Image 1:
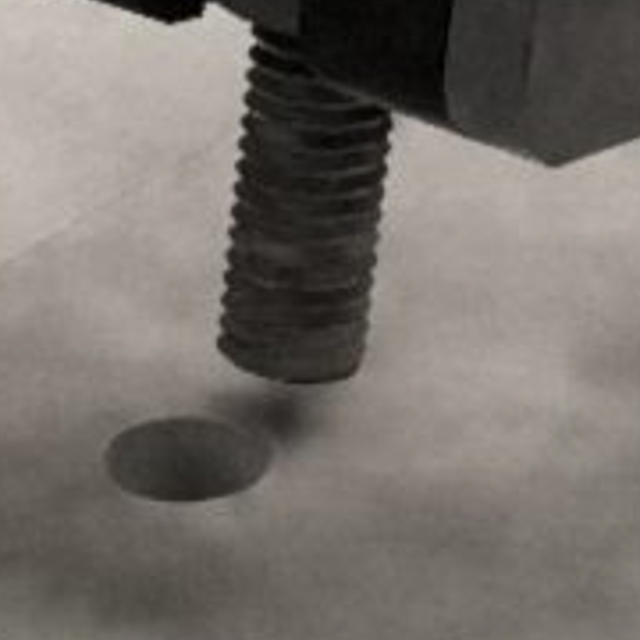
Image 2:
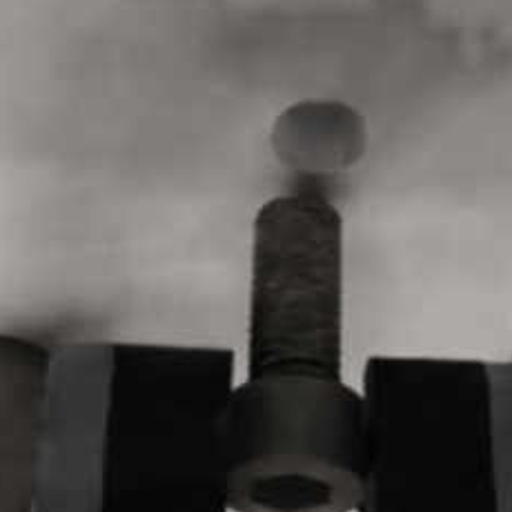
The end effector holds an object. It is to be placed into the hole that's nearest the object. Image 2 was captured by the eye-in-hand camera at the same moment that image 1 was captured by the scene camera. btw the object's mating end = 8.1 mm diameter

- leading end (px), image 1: [289, 357]
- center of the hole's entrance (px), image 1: [185, 457]
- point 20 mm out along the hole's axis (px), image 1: [180, 130]
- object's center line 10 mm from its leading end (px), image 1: [309, 187]
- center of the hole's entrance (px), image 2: [320, 137]
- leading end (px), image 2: [298, 218]
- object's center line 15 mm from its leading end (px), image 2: [295, 356]
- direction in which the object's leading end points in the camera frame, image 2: [-0.03, -0.81, 0.58]
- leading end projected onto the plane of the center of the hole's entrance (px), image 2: [298, 192]
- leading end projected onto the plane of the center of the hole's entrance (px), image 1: [289, 415]
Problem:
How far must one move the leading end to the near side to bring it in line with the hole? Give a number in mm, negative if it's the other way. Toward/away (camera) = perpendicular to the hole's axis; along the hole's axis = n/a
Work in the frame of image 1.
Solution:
4
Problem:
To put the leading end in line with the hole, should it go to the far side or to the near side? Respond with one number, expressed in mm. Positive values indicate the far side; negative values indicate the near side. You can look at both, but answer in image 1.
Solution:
-4
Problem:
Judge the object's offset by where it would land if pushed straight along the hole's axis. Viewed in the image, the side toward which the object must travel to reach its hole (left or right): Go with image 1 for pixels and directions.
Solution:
Left
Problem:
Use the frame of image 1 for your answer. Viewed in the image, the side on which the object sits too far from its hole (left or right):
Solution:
Right
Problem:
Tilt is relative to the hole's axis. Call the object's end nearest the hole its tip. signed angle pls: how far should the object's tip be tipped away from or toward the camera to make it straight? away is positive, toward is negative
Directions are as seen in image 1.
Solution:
+8°
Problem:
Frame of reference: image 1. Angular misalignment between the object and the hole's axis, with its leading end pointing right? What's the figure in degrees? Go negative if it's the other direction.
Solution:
-6
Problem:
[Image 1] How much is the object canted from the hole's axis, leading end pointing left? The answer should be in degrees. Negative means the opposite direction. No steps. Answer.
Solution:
6
